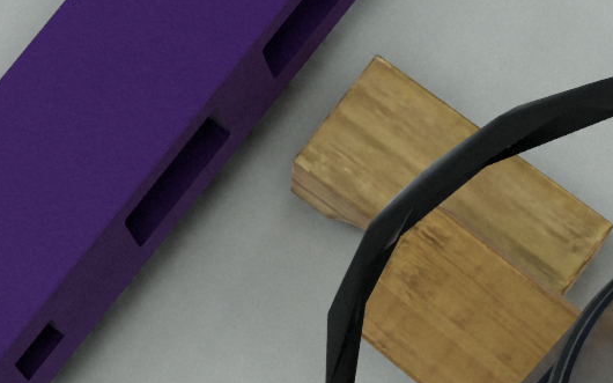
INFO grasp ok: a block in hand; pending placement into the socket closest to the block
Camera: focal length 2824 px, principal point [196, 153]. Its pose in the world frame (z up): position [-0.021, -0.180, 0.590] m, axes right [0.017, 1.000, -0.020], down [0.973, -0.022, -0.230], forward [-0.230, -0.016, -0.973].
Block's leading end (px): [396, 264]
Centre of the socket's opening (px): [178, 177]
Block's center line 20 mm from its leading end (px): [470, 324]
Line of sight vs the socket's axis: 69 degrees
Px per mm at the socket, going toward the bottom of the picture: 4.9
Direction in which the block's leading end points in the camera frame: [-0.69, -0.56, 0.46]
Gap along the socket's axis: 47.1 mm
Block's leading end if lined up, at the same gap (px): [360, 306]
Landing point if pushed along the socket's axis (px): [214, 137]
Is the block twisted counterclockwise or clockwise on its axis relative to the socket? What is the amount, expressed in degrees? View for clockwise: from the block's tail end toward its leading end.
16 degrees counterclockwise
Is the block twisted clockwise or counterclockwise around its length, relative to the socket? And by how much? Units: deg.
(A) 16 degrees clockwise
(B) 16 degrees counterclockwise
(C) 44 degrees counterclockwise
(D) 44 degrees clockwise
B
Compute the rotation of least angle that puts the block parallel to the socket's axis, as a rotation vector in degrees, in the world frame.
[-5, 3, 5]
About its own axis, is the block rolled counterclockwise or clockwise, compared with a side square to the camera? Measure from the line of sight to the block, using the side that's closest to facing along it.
Counterclockwise
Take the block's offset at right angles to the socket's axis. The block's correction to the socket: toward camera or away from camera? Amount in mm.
Toward camera, 3.9 mm.
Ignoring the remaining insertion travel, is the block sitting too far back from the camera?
Yes.
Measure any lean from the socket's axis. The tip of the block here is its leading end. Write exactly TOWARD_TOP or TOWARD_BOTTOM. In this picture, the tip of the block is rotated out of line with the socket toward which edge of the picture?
TOWARD_TOP
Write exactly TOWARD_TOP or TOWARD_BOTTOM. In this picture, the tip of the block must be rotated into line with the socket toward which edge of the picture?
TOWARD_BOTTOM
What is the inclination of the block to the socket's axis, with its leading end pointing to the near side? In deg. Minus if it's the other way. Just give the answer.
-7
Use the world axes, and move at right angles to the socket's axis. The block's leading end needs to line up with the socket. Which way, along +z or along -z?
+z
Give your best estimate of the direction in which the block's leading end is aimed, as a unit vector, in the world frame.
[-0.66, -0.68, -0.30]
